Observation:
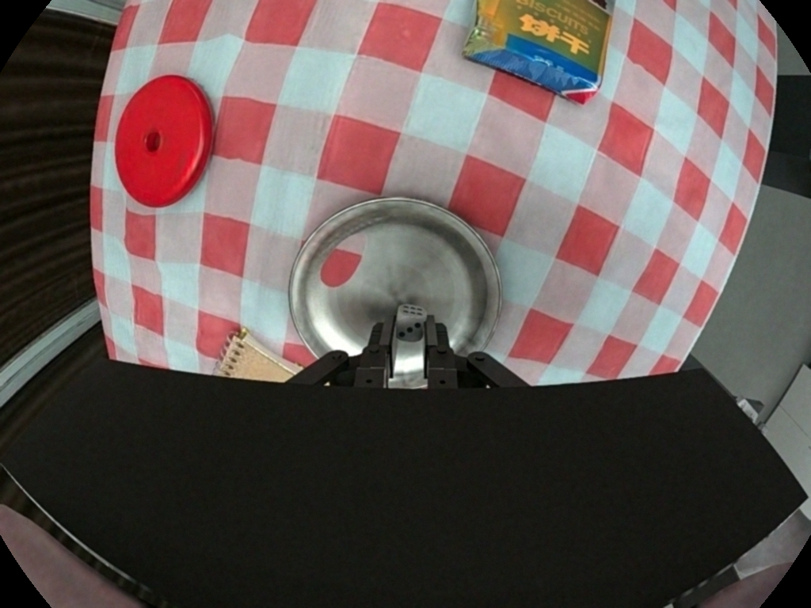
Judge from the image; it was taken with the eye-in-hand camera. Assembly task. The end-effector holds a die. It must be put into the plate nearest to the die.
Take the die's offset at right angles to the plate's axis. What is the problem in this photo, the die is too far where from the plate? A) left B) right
B
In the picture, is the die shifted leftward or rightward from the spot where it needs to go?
It's shifted rightward.
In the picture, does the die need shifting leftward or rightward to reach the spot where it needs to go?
It needs shifting leftward.
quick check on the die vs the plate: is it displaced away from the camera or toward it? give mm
away from the camera, 6.0 mm
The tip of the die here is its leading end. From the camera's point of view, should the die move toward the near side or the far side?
Toward the near side.
